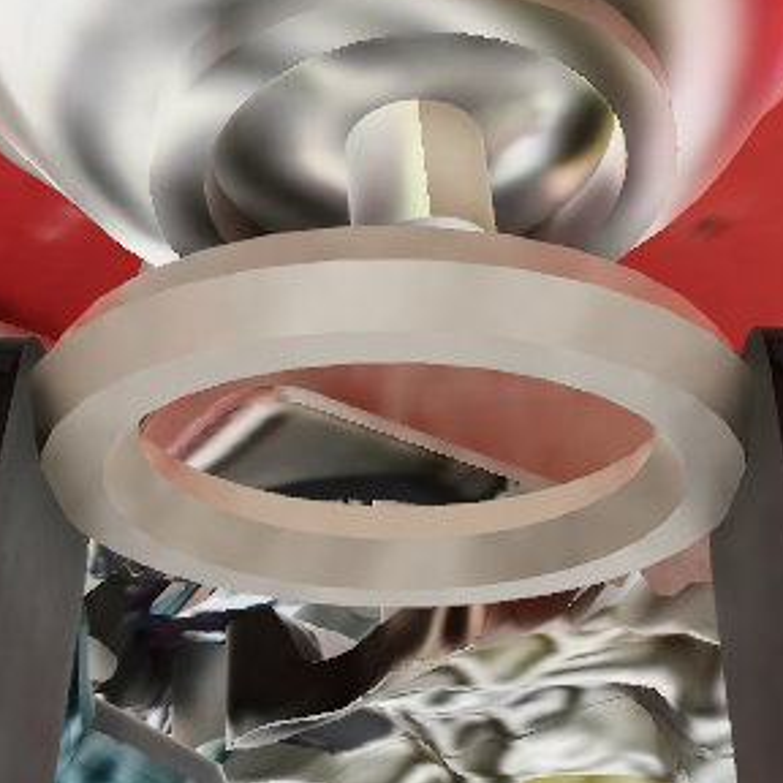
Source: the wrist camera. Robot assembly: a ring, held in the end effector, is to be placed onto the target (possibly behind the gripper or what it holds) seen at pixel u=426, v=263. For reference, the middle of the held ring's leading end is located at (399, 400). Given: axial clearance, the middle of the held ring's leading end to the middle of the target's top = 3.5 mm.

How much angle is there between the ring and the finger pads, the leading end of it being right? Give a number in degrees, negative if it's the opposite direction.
0
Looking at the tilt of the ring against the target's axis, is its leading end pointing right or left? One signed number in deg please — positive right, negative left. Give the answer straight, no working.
6
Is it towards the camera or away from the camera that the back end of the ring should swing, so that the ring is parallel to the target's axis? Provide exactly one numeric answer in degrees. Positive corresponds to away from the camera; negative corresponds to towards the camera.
-7
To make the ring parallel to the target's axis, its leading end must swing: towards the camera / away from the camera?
away
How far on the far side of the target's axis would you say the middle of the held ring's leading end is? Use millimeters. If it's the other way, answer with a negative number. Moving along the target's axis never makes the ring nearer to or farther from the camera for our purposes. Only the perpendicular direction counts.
8
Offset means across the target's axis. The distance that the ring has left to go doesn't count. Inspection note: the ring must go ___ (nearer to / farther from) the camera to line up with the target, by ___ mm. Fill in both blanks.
Nearer to, 8 mm
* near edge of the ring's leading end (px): (371, 215)
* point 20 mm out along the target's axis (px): (463, 602)
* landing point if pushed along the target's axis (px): (394, 349)
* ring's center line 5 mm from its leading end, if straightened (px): (406, 478)
